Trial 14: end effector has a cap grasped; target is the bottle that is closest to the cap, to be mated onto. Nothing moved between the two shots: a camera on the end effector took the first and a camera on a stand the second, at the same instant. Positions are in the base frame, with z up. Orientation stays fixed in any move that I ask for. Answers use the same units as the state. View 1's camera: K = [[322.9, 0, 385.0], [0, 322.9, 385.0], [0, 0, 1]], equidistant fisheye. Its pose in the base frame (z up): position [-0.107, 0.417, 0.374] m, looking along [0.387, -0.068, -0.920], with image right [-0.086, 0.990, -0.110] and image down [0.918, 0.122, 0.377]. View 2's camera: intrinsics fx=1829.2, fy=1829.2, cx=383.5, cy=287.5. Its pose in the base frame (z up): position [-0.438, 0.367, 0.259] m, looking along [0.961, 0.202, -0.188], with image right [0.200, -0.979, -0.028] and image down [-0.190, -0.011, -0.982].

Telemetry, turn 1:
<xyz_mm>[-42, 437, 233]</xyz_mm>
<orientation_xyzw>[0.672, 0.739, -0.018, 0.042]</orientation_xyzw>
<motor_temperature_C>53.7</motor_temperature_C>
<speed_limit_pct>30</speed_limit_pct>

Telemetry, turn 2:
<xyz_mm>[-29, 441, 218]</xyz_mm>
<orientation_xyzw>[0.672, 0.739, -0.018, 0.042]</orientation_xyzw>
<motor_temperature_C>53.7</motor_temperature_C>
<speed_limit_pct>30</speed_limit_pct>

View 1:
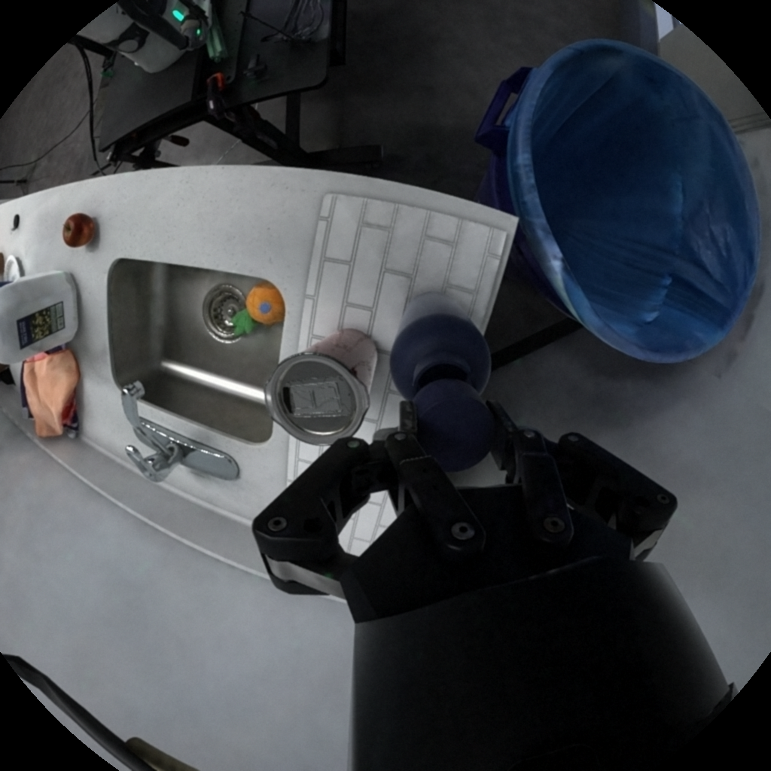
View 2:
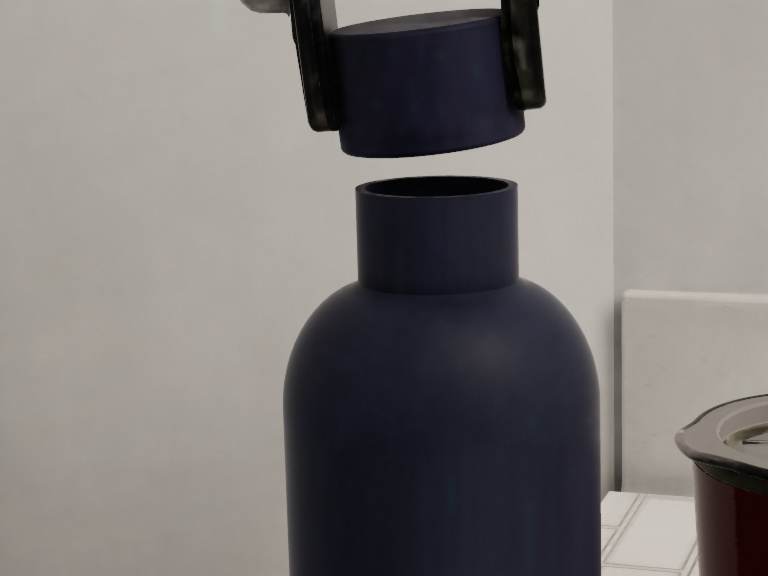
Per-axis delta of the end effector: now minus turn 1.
[13, 4, -15]

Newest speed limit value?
30%

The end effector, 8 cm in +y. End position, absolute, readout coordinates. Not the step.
[-29, 521, 218]
